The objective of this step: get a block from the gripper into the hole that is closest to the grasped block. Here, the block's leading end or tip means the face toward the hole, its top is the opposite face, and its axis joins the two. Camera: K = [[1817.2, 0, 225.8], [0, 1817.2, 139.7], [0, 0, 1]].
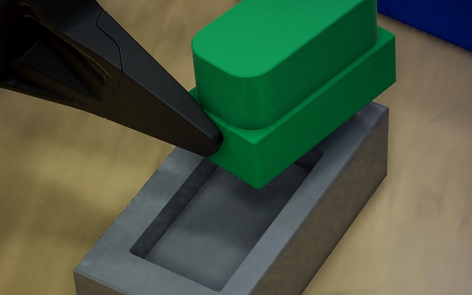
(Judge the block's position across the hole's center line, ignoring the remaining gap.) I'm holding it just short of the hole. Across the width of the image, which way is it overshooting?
To the right.
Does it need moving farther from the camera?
No.
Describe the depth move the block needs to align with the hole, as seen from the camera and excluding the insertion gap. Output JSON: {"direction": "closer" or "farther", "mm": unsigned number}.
{"direction": "closer", "mm": 21.8}
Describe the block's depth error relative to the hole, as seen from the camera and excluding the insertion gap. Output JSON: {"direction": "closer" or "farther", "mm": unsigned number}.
{"direction": "farther", "mm": 21.8}
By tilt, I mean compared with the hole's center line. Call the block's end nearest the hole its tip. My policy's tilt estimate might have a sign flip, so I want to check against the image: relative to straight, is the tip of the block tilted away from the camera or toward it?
The tip is tilted toward the camera.
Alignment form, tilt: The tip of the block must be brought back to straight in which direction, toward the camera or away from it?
The tip must be brought back 4° away from the camera.
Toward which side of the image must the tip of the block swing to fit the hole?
Left
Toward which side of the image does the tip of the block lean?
Right
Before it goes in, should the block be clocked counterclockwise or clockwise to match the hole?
counterclockwise
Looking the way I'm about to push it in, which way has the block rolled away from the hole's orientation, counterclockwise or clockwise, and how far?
Clockwise, 13°.
